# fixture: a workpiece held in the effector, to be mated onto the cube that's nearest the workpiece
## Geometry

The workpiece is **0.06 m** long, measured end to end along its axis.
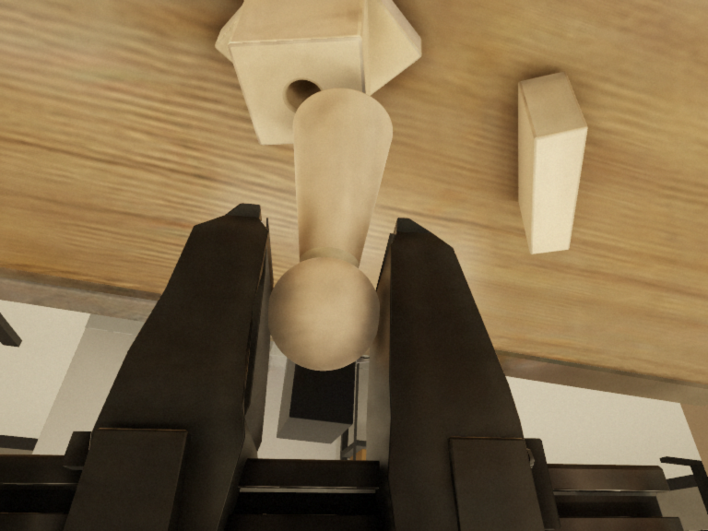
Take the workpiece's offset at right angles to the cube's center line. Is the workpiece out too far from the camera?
Yes
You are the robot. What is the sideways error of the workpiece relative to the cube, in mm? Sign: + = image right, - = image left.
+10.5 mm
